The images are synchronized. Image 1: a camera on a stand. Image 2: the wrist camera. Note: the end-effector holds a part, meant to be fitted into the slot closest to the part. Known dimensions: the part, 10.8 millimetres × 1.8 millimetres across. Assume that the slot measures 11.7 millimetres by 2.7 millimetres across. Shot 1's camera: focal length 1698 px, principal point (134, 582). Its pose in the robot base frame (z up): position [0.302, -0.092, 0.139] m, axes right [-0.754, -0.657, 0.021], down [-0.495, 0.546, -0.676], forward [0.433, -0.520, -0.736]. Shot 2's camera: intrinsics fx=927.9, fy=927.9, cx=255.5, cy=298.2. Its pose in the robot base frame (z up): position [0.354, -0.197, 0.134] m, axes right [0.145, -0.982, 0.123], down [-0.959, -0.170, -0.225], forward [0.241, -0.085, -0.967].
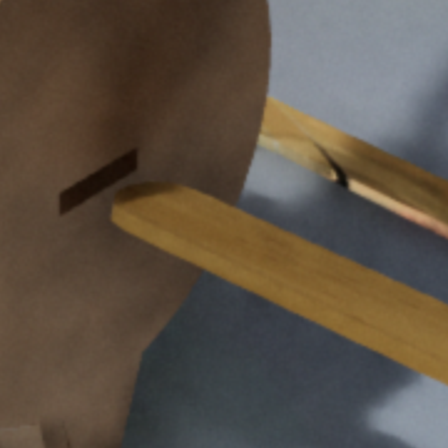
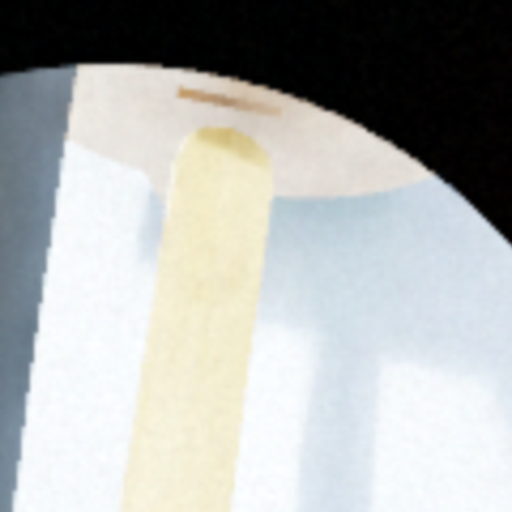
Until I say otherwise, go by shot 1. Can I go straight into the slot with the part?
No. Swing the part's tail end 2 deg toward the bottom of the picture, pivoting on its leading end. Twist it 13 deg anticlockwise, as seen from its tail end. Then slide it straight in.
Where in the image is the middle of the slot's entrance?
(99, 181)
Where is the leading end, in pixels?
(126, 193)
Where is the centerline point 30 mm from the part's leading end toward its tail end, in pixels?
(378, 311)
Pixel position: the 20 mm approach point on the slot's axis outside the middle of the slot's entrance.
(256, 264)
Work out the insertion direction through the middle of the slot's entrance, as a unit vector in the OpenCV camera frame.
[-0.75, -0.49, 0.43]
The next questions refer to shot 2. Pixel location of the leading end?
(229, 131)
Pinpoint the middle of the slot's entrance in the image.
(230, 102)
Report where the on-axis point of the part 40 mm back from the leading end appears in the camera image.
(176, 505)
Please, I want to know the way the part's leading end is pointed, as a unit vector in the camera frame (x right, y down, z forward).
[0.12, -0.95, 0.27]
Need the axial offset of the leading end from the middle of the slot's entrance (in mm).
3 mm
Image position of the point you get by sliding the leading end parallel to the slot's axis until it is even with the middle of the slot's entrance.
(233, 103)
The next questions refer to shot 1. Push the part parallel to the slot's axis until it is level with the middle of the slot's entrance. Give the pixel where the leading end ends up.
(101, 180)
